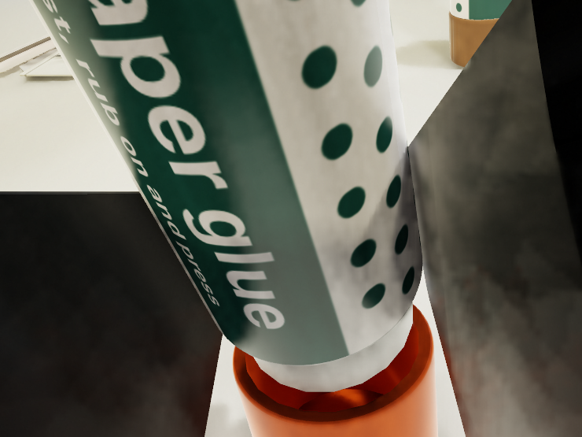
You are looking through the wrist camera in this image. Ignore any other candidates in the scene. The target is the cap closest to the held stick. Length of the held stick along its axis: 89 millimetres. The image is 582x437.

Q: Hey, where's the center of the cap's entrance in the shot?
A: (330, 342)
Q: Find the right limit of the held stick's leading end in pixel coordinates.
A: (411, 295)
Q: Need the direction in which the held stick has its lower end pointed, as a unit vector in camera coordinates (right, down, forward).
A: [0.22, 0.65, 0.72]
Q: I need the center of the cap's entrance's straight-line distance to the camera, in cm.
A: 9.3 cm
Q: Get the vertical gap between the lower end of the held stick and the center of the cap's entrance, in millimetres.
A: 5.3 mm
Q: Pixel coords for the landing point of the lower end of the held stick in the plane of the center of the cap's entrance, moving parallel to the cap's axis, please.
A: (332, 342)
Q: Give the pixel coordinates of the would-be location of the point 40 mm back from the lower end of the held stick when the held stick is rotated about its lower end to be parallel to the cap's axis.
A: (277, 24)
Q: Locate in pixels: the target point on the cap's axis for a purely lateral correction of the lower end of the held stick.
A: (325, 314)
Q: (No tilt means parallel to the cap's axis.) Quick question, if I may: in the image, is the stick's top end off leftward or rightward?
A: It is off 5° leftward.
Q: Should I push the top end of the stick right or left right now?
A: Right
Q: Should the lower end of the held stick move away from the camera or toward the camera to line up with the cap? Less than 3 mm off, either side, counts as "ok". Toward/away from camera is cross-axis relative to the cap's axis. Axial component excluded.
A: ok
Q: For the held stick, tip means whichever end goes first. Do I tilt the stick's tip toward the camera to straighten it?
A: Yes.
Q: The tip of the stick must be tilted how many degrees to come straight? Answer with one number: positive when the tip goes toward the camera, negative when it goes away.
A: +14°
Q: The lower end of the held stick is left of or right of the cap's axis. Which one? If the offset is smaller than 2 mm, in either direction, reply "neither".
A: neither
